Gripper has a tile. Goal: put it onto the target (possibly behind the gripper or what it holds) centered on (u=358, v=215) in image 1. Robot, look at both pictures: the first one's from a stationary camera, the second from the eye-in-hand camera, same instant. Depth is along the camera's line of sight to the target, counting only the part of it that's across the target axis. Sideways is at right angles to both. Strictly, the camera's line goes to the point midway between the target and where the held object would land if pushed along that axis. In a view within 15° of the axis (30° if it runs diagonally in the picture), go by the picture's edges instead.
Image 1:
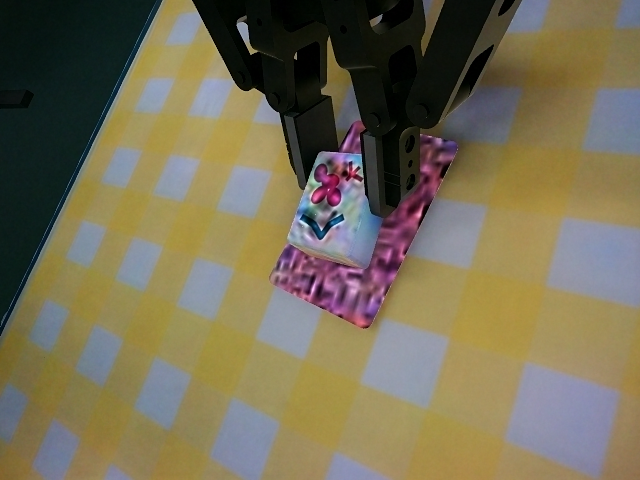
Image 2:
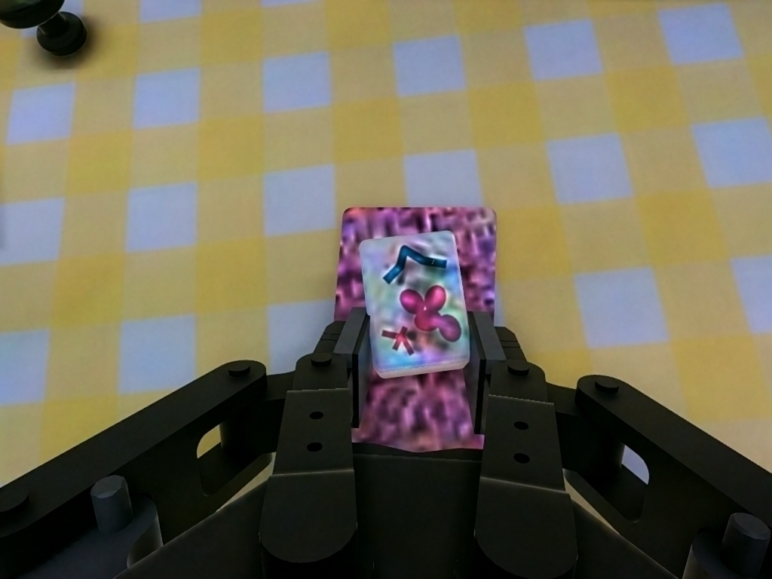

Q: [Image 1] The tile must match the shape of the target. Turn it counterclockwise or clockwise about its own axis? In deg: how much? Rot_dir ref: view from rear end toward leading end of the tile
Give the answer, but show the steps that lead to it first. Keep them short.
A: Across its leading end, its midline runs from (337, 263) to (367, 173)
Matched to the target, that would run from (330, 261) to (374, 175)
So it's rolled about 9° counterclockwise
=> 9° clockwise
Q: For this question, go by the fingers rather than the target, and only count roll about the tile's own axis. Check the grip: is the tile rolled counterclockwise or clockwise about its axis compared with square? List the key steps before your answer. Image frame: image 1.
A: Across its leading end, its midline runs from (337, 263) to (367, 173)
Square in the fingers, that would run from (331, 261) to (374, 174)
So it's rolled about 9° counterclockwise
=> Counterclockwise
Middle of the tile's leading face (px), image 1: (352, 217)
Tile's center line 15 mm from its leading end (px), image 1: (337, 204)
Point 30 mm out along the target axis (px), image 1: (327, 187)
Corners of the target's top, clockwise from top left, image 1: (351, 117), (461, 142), (366, 335), (266, 280)
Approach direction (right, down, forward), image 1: [0.47, 0.33, 0.82]
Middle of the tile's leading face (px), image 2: (414, 312)
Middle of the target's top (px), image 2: (414, 321)
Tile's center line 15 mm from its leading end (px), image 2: (414, 302)
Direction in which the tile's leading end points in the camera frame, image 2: [0.06, 0.27, 0.96]
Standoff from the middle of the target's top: 3.5 mm
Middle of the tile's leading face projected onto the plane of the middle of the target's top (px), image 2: (414, 314)
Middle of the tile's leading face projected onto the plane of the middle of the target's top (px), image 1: (356, 220)
